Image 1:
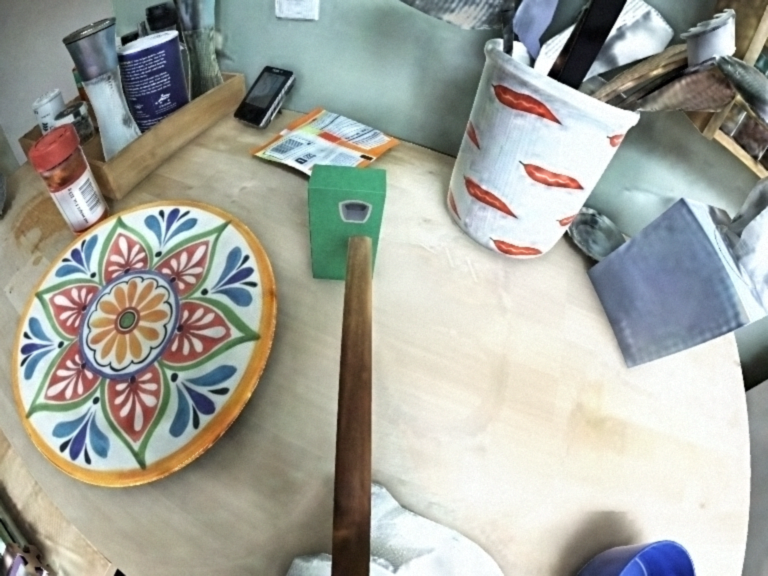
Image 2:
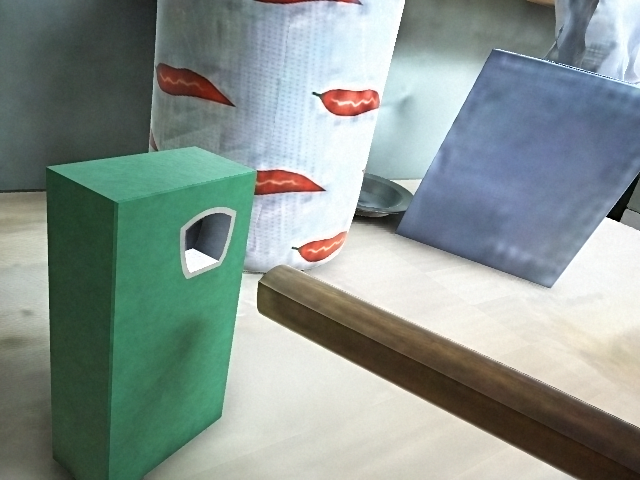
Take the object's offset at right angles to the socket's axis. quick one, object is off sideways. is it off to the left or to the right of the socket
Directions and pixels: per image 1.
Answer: to the right
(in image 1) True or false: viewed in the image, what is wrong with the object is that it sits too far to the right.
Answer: True
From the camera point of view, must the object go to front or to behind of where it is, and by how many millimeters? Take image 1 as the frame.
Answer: To front, 7.3 mm
